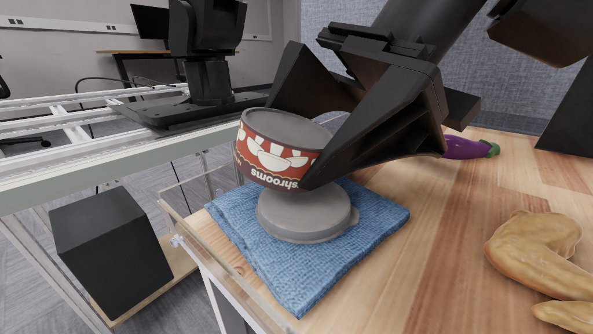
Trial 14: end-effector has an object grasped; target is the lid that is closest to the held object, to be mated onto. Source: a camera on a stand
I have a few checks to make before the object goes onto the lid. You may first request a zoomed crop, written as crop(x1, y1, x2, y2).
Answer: crop(200, 120, 410, 330)
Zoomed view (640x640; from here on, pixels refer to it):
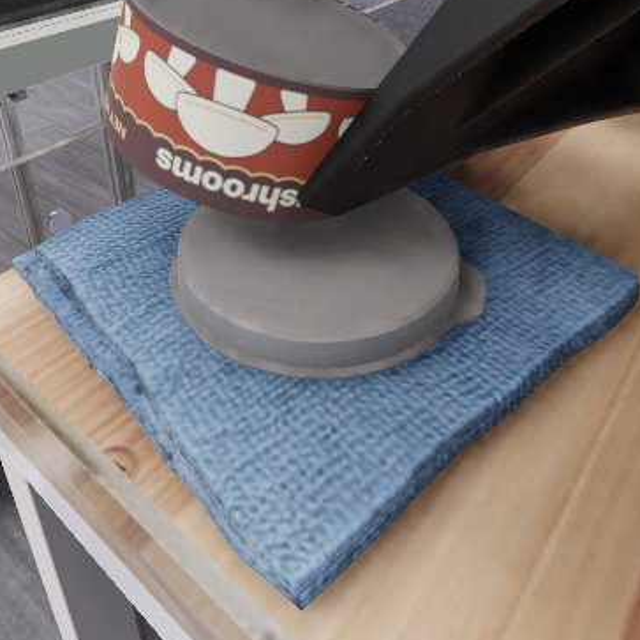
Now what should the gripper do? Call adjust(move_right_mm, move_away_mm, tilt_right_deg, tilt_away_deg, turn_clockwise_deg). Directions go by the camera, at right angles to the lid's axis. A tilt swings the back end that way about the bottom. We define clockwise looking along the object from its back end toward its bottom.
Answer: adjust(16.6, -18.7, -17, 0, 0)
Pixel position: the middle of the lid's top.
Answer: (317, 235)
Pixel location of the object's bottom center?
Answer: (244, 135)
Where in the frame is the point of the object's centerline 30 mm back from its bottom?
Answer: (279, 18)
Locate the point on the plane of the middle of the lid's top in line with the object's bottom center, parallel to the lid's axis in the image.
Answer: (246, 191)
